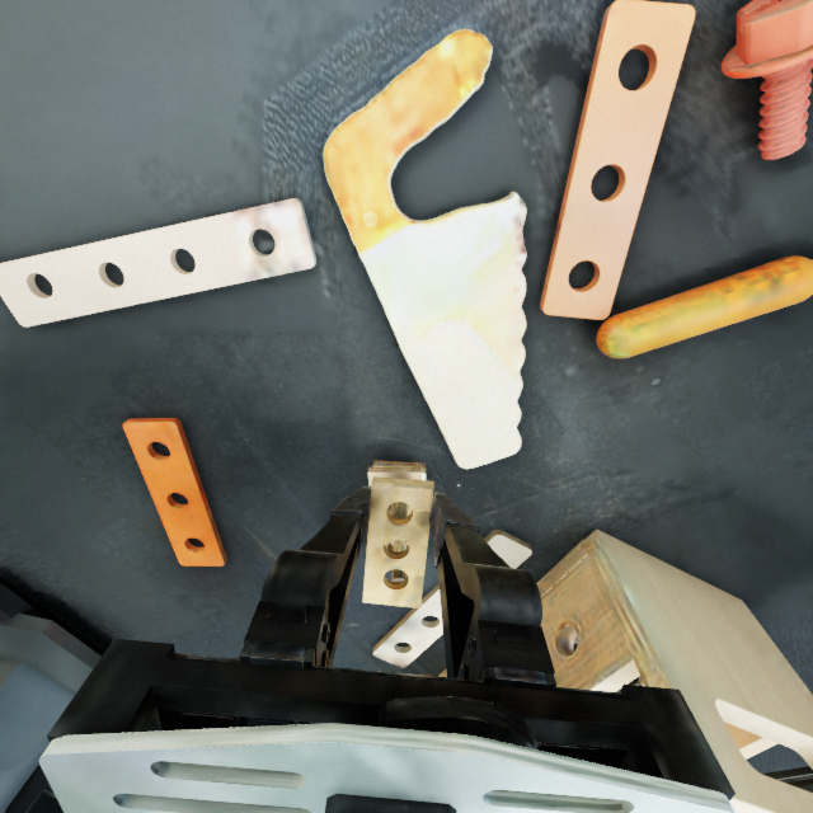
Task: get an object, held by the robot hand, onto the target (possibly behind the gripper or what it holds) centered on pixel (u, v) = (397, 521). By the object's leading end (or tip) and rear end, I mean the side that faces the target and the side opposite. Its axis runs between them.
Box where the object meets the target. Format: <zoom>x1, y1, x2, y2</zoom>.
<zoom>210, 380, 470, 640</zoom>
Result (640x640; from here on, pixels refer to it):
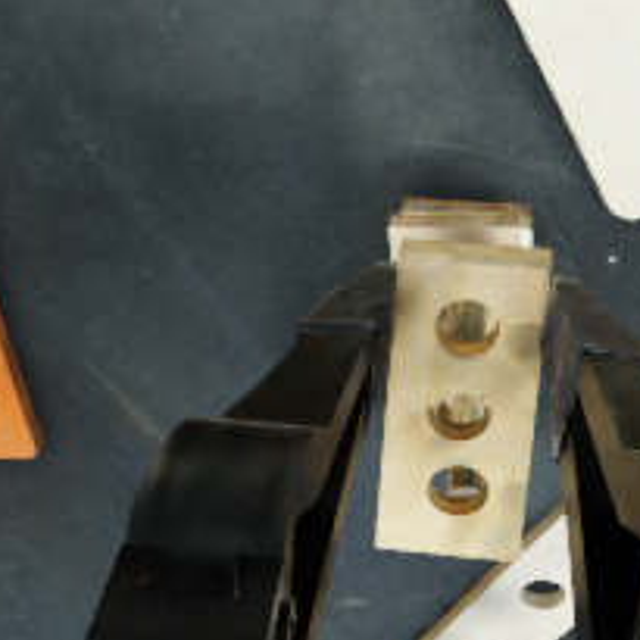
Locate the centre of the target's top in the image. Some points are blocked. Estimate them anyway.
[461, 349]
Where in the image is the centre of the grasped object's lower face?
[459, 398]
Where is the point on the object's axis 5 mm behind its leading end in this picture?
[458, 414]
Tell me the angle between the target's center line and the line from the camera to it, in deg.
44°
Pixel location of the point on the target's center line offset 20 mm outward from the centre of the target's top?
[457, 415]
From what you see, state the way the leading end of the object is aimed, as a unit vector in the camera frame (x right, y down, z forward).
[0.02, -0.34, 0.94]
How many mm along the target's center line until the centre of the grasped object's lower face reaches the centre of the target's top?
28.7 mm
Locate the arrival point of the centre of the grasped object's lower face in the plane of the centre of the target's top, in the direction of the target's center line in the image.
[465, 302]
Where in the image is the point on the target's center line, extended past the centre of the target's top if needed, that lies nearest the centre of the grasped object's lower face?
[454, 448]
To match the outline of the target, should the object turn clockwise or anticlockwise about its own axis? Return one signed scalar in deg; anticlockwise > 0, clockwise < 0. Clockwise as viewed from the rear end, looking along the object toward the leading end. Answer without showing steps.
6
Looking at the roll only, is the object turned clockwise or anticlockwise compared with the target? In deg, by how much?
Clockwise, 6°
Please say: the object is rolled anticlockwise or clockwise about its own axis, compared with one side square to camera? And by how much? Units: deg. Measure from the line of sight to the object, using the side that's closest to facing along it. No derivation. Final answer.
Clockwise, 1°
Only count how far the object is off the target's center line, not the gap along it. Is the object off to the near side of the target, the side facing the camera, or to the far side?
near
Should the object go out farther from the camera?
Yes
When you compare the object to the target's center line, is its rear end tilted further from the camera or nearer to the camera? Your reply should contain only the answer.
Nearer
